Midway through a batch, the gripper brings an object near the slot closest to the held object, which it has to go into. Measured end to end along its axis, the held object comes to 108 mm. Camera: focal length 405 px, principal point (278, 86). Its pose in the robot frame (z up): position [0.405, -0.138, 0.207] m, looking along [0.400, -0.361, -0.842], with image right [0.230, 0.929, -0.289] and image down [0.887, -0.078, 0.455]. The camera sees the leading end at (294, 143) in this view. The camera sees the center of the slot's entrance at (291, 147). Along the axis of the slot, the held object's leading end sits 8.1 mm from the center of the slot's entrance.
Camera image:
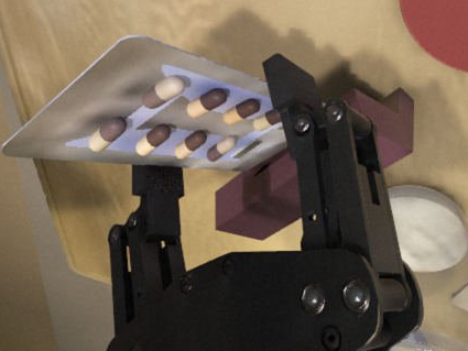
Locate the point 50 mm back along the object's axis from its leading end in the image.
(220, 129)
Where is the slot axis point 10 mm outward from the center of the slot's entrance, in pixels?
(276, 140)
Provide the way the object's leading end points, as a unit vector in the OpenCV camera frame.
[0.56, 0.21, 0.80]
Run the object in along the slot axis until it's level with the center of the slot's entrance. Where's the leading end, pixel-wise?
(307, 148)
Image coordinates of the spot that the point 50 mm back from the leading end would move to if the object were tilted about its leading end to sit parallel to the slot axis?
(200, 103)
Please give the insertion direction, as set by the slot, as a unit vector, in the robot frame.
[0.73, 0.47, -0.50]
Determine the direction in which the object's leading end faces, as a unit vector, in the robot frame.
[0.63, 0.21, -0.74]
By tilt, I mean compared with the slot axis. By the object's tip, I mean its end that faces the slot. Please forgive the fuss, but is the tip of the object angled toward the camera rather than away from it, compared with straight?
No
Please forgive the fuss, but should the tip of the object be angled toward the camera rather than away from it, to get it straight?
Yes
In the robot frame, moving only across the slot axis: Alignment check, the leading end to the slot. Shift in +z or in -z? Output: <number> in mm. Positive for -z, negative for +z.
+5
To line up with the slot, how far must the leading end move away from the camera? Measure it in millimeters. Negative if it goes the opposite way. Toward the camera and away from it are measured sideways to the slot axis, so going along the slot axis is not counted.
+11
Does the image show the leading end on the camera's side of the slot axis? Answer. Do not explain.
yes
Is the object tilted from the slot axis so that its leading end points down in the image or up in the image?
up
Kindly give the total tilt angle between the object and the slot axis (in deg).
21°
